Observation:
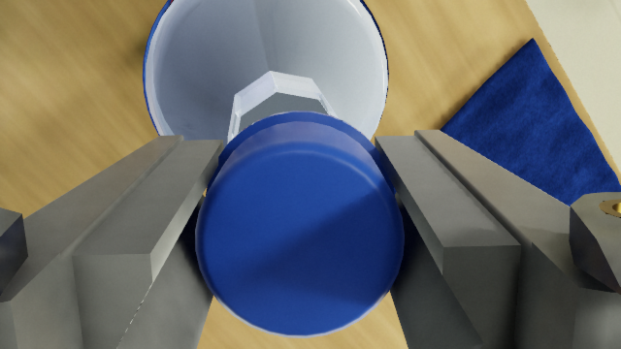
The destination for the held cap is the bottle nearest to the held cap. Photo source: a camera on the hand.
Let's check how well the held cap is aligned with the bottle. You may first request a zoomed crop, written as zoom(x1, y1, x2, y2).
zoom(190, 20, 500, 330)
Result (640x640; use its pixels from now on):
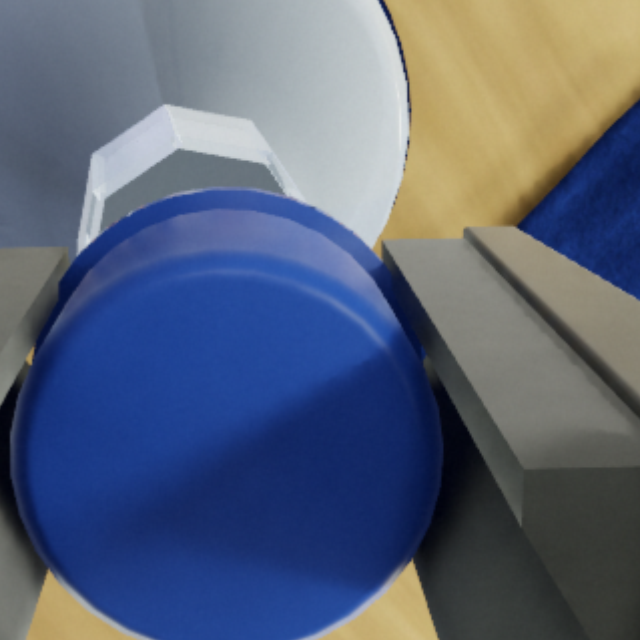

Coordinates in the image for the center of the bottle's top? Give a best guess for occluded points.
(201, 257)

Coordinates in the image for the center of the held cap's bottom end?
(228, 378)

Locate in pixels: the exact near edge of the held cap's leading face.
(175, 192)

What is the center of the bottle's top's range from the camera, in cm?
13.5 cm

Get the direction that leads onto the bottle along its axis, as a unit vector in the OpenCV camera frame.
[-0.12, -0.33, 0.94]

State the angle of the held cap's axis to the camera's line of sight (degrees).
16.4

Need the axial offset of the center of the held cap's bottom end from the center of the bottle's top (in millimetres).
30

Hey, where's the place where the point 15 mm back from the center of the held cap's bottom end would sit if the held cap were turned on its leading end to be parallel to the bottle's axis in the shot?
(248, 451)

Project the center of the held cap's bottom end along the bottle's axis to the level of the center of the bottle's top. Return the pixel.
(199, 277)

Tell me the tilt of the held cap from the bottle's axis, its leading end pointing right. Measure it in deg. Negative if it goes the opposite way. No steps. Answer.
4.6

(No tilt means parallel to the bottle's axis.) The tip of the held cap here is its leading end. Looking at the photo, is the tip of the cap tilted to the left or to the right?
To the right.

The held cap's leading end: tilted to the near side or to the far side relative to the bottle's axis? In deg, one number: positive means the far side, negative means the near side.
7.2

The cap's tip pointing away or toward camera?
away

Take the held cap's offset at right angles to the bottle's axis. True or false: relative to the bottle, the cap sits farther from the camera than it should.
True
